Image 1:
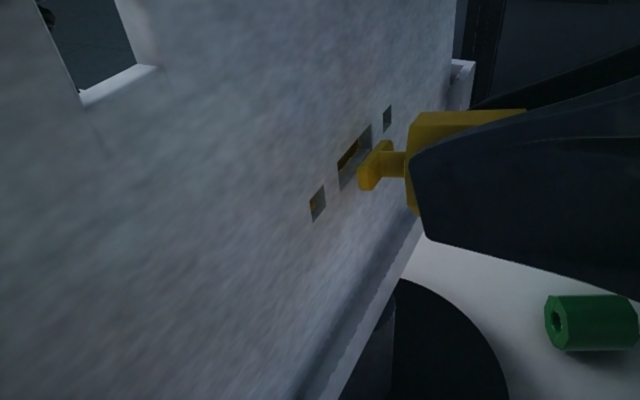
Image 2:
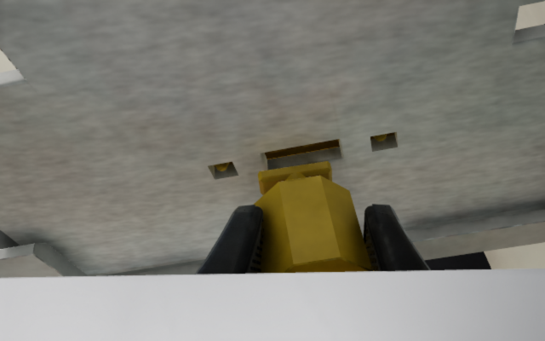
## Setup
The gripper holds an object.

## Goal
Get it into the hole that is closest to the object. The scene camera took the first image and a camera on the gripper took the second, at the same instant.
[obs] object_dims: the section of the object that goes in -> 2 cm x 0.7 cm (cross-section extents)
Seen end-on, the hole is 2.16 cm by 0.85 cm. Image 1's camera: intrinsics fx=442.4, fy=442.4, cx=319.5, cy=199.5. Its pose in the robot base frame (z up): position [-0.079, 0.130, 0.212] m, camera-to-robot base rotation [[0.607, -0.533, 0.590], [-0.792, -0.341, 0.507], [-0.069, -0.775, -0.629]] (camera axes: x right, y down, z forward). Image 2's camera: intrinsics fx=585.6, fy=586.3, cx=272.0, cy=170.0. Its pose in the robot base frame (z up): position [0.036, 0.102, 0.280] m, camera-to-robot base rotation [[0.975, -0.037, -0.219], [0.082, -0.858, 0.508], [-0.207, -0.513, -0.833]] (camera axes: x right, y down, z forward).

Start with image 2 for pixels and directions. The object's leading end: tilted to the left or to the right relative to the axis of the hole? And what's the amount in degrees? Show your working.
Leading end at [293, 172]
30 mm back along its center line: [312, 261]
If it were straight, that would be at [304, 272]
The difference has a component of 9.2 px to the right
At about 4.09 px/mm, that's 9.2 / 4.09 = 2.2 mm
Its back end leans asin(2.2 / 30) = 4° that way, so its leading end points to the left
=> left, 4°
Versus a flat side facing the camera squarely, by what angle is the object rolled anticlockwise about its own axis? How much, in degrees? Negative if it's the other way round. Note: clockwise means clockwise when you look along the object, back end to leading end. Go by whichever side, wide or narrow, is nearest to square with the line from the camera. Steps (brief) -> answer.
Across its leading end, its midline runs from [258, 177] to [329, 167]
Square to the camera, that would run from [258, 179] to [329, 165]
So it's rolled about 5° clockwise
=> -5
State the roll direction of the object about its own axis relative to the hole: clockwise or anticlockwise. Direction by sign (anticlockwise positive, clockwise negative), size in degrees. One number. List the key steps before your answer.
Across its leading end, its midline runs from [258, 177] to [329, 167]
Matched to the hole, that would run from [259, 181] to [329, 163]
So it's rolled about 8° clockwise
=> -8
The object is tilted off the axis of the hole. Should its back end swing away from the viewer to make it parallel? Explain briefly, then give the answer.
If it were straight, the object would be seen about 56° from end-on
It's seen about 47° from end-on
Its back end leans 56 - 47 = 9° toward the viewer, so its leading end points away from the viewer
=> yes
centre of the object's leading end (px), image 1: [368, 164]
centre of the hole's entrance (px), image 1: [356, 156]
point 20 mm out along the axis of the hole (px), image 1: [425, 169]
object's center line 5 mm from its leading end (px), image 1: [386, 164]
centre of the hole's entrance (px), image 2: [302, 156]
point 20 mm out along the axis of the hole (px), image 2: [309, 218]
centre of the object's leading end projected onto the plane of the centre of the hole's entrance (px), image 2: [292, 158]
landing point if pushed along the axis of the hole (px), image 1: [352, 160]
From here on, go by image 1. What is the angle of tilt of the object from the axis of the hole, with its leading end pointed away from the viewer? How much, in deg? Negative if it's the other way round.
0
